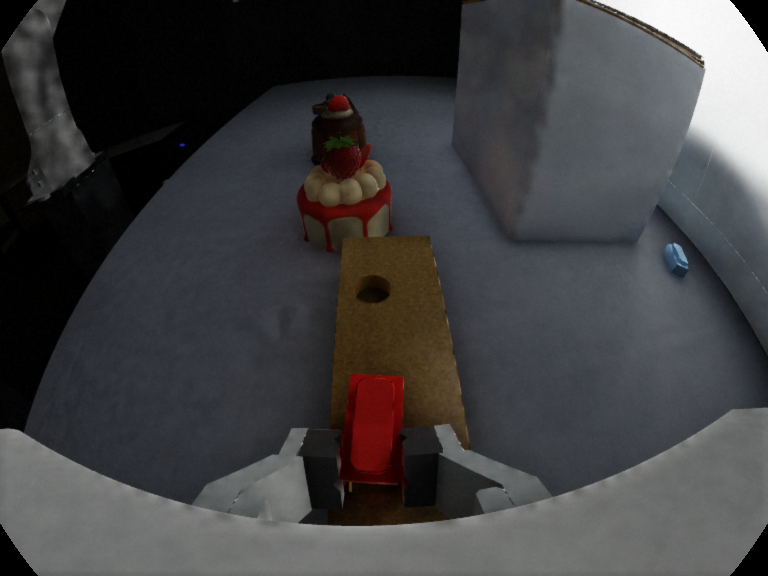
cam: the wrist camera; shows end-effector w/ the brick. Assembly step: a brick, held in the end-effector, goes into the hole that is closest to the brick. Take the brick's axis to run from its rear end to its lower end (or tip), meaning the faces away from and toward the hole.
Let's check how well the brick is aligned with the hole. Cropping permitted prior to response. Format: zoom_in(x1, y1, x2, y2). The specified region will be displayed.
zoom_in(290, 370, 460, 540)
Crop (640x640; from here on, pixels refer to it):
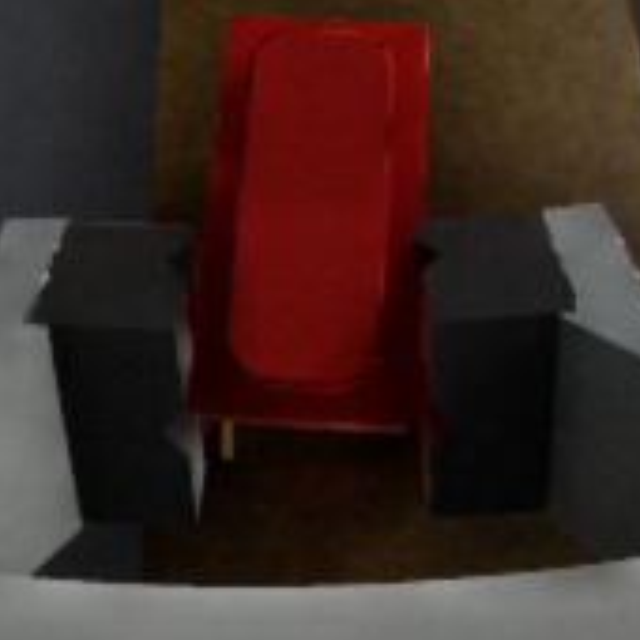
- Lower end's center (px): (317, 238)
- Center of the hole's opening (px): (321, 279)
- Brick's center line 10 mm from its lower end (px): (313, 212)
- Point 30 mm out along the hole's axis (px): (304, 175)
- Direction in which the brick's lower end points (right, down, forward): [0.00, 0.62, 0.79]
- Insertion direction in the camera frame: [0.01, 0.68, 0.74]
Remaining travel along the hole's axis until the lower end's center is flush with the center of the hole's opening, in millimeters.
Unclear from nearly end-on: about 1 to 13 mm. A side view would help.
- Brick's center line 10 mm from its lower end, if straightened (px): (311, 203)
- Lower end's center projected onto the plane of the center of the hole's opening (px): (322, 270)
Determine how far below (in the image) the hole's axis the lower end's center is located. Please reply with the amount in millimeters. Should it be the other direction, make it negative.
-1
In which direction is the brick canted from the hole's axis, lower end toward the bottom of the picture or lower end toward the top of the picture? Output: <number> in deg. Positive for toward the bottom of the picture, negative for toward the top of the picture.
-4
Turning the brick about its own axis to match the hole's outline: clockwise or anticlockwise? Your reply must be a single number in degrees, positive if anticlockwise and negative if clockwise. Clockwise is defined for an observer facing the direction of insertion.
5
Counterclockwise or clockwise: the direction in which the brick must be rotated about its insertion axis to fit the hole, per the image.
counterclockwise
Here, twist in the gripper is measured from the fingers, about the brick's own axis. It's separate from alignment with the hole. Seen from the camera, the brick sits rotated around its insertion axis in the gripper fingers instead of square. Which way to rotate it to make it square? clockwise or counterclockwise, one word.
counterclockwise
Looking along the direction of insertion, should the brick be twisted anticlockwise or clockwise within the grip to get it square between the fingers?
anticlockwise
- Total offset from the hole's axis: 1 mm
